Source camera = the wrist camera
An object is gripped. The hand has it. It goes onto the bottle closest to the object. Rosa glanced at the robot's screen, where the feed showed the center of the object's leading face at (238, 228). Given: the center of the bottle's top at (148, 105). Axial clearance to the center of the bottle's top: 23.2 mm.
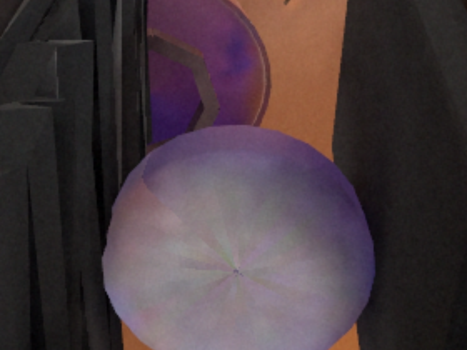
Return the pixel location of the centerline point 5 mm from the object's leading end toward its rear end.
(238, 256)

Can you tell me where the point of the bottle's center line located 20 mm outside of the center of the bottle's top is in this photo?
(150, 179)

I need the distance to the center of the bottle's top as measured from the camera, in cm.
8.5 cm

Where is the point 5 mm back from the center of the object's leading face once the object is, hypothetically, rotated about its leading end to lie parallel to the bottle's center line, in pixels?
(246, 258)

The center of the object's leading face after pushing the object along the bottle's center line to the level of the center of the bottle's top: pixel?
(213, 131)

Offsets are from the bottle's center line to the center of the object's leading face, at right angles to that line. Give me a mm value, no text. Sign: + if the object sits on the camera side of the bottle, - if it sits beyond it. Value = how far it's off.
-3

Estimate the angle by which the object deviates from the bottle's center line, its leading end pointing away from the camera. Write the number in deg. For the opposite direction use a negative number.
2.8

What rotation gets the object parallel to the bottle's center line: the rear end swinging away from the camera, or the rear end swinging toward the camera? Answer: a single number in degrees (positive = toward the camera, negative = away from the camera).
-2.8

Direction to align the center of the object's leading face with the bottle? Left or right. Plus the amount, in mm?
Left, 6 mm
